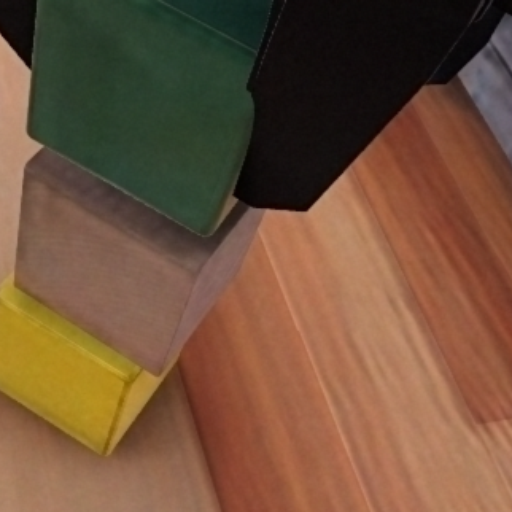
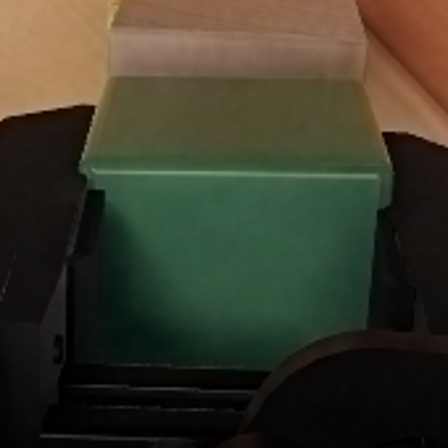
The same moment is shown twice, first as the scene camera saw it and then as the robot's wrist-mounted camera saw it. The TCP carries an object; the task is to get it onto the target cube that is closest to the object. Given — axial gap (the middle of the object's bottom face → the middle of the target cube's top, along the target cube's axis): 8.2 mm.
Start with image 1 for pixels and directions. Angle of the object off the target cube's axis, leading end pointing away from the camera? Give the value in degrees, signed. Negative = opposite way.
1
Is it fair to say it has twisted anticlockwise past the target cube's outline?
Yes
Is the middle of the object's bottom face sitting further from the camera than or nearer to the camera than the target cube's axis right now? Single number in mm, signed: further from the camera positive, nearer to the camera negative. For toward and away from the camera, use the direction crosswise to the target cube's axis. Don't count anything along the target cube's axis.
-2
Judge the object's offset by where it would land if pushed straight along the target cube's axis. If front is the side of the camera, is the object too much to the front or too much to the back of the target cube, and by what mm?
Too much to the front, 2 mm.
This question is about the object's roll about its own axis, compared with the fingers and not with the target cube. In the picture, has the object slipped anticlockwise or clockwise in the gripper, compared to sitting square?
anticlockwise
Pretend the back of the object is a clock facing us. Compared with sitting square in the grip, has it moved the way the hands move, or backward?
It has moved backward, 2°.
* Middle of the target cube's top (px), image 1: (162, 159)
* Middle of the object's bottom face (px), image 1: (166, 127)
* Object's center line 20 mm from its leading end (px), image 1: (200, 5)
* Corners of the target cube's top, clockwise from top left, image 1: (21, 163), (130, 63), (292, 154), (199, 271)
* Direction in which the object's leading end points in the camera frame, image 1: [-0.16, 0.52, 0.84]
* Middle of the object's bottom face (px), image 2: (234, 199)
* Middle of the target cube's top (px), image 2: (233, 154)
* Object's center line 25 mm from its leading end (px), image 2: (234, 294)
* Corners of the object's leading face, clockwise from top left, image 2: (103, 72), (368, 76), (356, 318), (105, 316)
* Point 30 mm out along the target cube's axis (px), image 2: (229, 255)
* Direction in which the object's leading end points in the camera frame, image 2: [-0.05, -0.30, 0.95]
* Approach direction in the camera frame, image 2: [-0.04, -0.29, 0.96]
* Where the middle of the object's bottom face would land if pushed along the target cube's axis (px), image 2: (234, 174)
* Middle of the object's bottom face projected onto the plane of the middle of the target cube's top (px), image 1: (155, 169)
